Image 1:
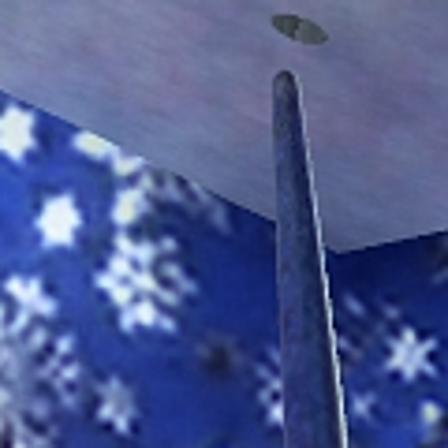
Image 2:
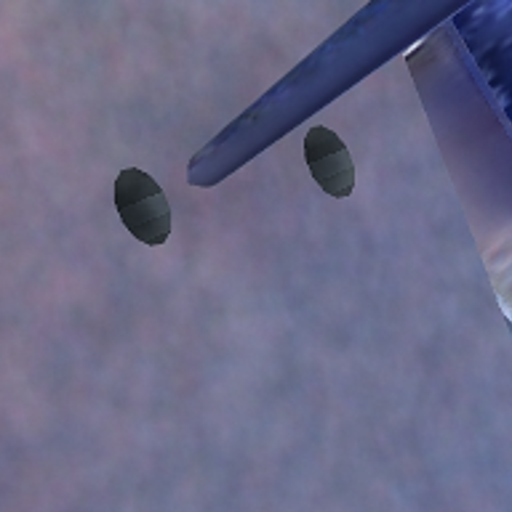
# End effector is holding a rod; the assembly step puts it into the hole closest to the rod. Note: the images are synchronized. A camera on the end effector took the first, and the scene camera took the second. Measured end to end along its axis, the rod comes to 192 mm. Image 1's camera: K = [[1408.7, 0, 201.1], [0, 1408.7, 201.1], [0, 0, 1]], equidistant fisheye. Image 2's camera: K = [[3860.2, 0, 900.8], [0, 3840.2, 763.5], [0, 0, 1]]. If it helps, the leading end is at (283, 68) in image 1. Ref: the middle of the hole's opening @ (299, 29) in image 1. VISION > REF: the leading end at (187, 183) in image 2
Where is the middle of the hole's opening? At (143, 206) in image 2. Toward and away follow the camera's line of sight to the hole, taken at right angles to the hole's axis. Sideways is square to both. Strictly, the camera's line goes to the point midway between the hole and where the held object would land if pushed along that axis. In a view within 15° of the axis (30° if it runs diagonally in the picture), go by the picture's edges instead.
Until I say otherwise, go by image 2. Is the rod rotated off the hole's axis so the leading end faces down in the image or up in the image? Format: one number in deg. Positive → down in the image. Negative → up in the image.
14
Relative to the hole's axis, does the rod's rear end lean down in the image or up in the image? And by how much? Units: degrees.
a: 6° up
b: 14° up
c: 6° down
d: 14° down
b
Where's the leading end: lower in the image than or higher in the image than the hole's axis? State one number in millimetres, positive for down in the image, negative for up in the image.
-0.2
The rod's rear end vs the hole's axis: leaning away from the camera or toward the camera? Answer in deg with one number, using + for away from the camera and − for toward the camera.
20
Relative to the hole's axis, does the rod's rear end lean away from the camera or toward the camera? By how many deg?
away, 20°
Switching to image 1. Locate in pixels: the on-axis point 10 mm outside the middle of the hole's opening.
(260, 132)
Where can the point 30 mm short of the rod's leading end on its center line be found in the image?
(313, 411)
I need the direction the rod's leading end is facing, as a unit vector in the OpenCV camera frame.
[-0.05, -0.91, 0.41]
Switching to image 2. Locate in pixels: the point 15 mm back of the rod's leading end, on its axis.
(371, 37)
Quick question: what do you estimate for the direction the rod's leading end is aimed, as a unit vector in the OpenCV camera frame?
[-0.79, 0.57, 0.22]
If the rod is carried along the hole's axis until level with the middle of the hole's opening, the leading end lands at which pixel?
(140, 204)
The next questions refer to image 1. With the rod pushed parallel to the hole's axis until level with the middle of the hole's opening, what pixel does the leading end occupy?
(298, 28)
